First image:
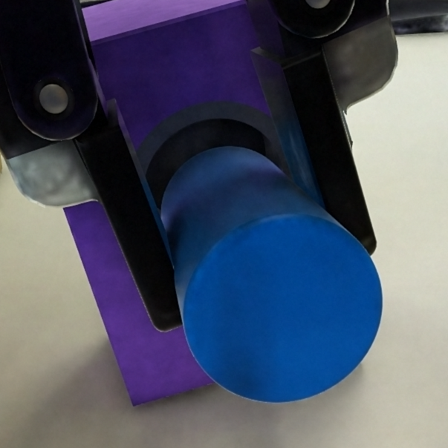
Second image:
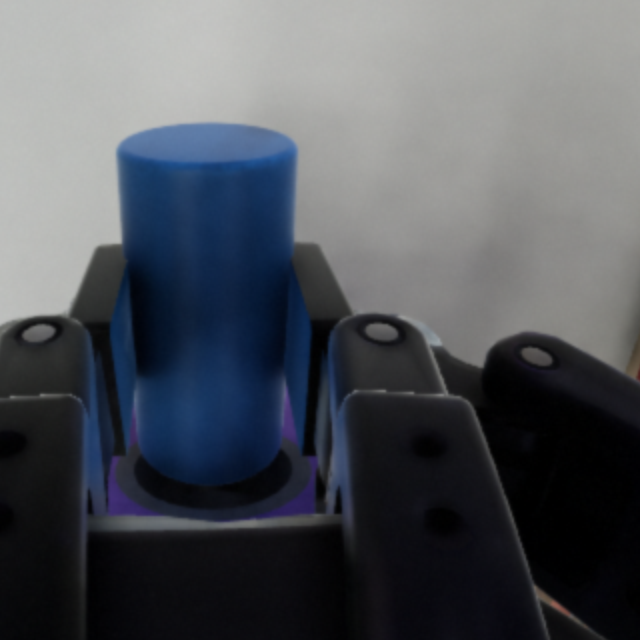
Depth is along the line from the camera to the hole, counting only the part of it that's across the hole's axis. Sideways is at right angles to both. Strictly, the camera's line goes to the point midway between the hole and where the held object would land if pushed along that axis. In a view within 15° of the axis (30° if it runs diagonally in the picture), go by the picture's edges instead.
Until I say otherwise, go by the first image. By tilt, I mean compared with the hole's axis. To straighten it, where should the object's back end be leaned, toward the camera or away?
It should be leaned away from the camera.
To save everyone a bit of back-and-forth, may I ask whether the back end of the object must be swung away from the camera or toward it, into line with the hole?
Away
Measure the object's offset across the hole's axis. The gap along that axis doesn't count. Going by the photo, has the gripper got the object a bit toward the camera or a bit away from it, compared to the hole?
A bit away from the camera, 4.9 mm.
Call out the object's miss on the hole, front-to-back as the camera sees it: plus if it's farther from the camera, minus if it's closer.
+4.9 mm
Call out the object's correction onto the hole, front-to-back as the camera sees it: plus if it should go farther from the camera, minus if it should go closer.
-4.9 mm
